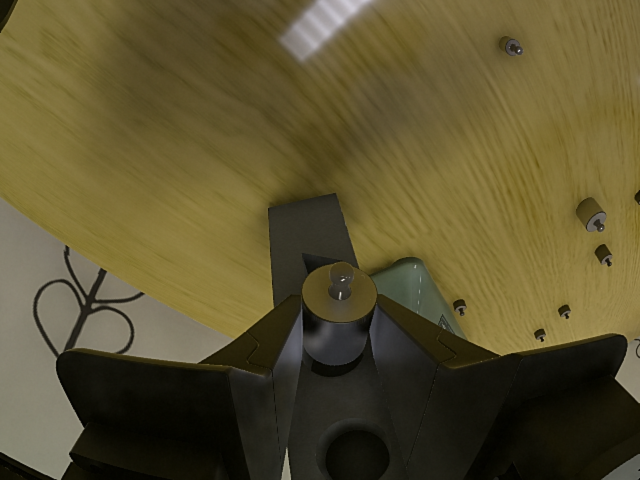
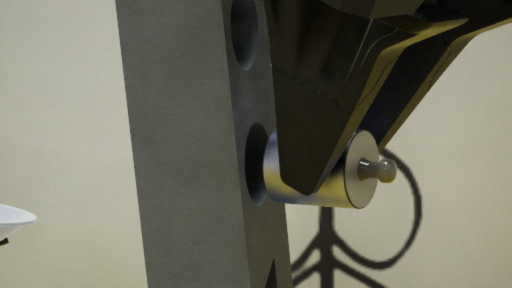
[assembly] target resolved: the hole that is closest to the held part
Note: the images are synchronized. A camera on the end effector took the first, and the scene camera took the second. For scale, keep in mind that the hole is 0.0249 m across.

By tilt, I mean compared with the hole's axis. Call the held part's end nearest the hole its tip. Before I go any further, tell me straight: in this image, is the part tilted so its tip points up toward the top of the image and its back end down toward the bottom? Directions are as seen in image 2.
Yes

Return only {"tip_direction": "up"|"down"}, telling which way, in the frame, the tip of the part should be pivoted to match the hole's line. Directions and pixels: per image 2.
{"tip_direction": "down"}

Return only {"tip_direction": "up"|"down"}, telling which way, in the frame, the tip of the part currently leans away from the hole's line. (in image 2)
{"tip_direction": "up"}

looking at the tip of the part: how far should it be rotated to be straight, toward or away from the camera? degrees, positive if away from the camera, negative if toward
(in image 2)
-11°

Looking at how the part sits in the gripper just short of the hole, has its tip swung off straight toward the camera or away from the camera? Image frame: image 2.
Its tip has swung 11° away from the camera.

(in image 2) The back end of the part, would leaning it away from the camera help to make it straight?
Yes

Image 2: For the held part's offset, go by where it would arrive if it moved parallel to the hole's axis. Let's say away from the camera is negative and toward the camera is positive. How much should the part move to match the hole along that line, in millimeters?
-1.5 mm

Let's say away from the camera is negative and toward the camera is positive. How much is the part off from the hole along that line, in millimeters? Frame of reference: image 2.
+1.5 mm
